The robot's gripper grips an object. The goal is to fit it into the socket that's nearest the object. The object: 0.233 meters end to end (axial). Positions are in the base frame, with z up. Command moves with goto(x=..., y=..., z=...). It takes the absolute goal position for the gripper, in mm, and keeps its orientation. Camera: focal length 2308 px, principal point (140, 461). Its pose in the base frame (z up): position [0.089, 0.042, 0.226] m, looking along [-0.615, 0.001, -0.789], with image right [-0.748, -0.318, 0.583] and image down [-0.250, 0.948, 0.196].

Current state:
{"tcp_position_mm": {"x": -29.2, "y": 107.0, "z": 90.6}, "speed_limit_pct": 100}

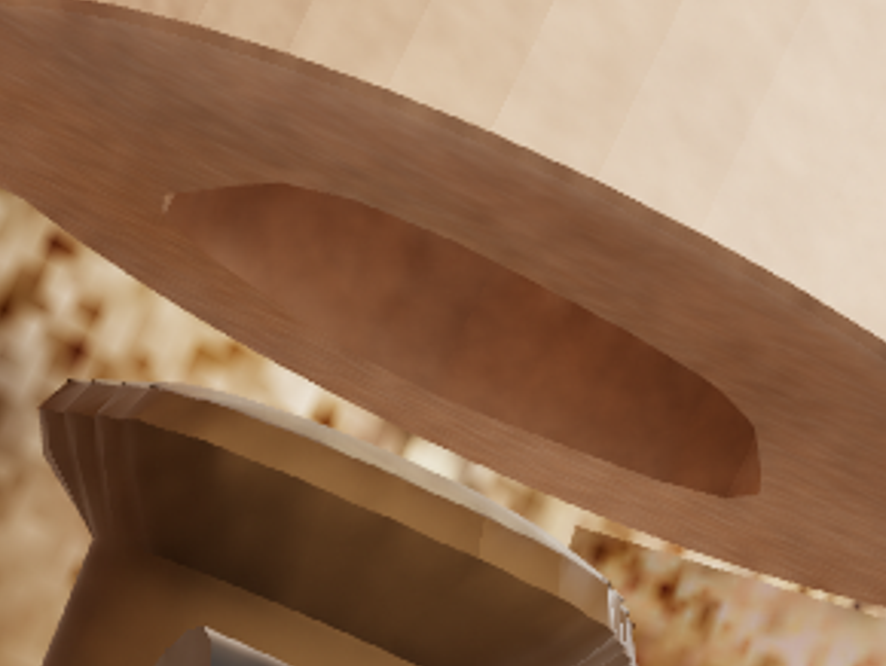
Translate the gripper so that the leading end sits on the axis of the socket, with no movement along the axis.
goto(x=-35.9, y=108.2, z=87.2)
